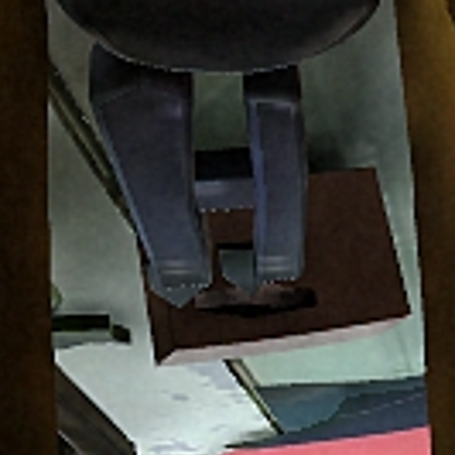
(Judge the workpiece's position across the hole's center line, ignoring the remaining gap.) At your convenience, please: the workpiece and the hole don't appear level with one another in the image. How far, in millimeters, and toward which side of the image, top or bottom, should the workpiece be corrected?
Toward the top, 6 mm

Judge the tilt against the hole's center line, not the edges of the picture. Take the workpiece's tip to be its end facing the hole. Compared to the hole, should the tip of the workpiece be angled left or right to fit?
Left.

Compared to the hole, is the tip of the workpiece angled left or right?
Right.

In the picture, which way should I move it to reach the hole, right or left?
right
